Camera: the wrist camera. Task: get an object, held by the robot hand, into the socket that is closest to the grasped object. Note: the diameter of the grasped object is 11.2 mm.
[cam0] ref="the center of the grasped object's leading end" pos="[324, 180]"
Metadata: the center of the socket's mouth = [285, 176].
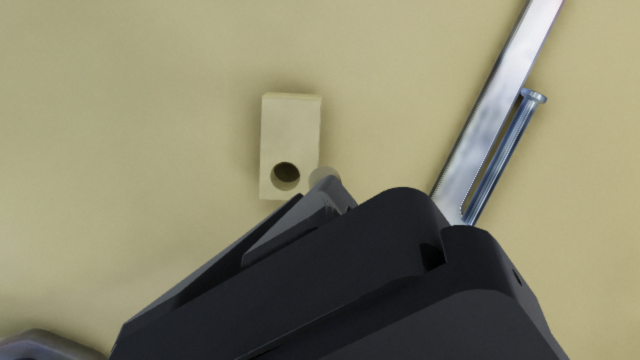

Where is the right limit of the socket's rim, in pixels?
[300, 176]

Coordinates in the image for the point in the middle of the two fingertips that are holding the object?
[325, 199]

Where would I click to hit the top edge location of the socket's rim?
[284, 161]

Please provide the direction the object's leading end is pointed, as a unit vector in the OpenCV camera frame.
[-0.08, -0.44, 0.89]

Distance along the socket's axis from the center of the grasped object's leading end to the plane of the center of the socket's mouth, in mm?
Can't tell exactly from nearly end-on: about 14 to 39 mm. A side view would help.

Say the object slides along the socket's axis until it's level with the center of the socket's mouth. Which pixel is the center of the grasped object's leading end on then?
[324, 163]

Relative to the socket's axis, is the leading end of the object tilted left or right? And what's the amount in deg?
Unclear from this view: somewhere between 34° left and 2° right. I'd look again from closer, or from another side.

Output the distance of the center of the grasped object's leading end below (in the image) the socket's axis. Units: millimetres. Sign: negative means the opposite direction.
-5.2

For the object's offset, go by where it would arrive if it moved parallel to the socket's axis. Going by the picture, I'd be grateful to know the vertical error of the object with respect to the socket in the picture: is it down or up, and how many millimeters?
Up, 5.2 mm

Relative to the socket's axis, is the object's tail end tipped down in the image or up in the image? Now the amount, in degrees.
Hard to tell from this view: somewhere between 8° up and 28° down. I'd look again from closer, or from another side.
